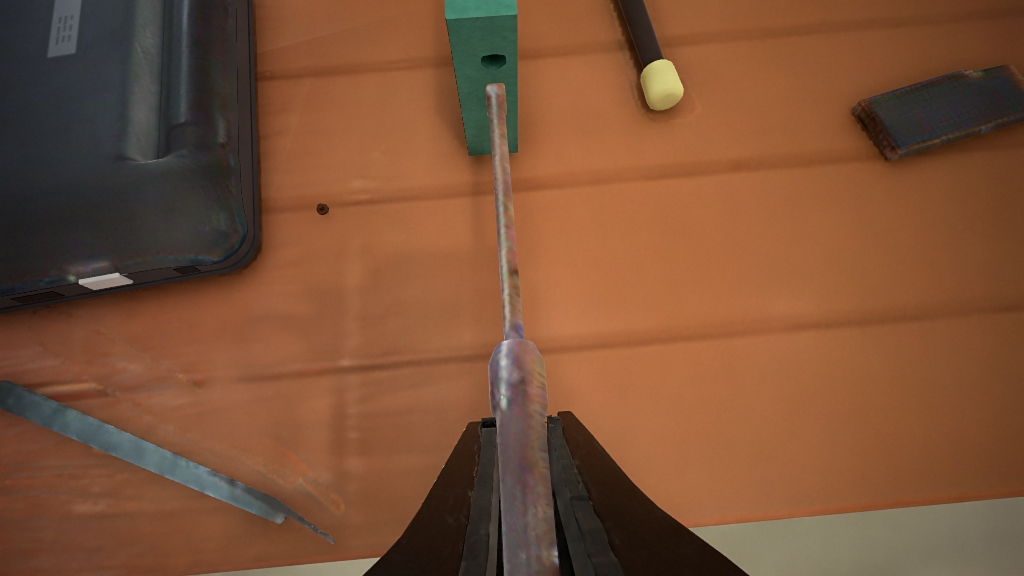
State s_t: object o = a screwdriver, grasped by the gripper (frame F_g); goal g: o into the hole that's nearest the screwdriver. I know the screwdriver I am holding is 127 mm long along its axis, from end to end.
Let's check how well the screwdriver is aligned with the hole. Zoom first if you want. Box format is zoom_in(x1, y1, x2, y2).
zoom_in(390, 0, 560, 170)
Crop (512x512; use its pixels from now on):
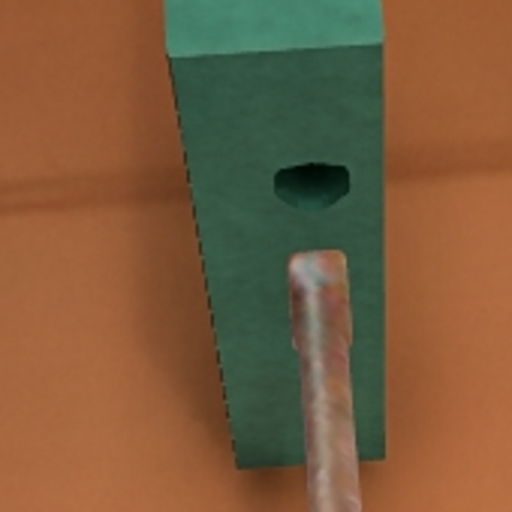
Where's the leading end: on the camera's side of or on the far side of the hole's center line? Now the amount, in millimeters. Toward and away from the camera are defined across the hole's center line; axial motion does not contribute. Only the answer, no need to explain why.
camera's side, 1.8 mm
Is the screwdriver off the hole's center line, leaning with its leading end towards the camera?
no
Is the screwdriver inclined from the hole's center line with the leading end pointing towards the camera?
no
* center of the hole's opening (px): (312, 187)
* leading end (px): (316, 259)
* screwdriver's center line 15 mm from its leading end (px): (326, 388)
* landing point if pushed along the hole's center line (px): (310, 173)
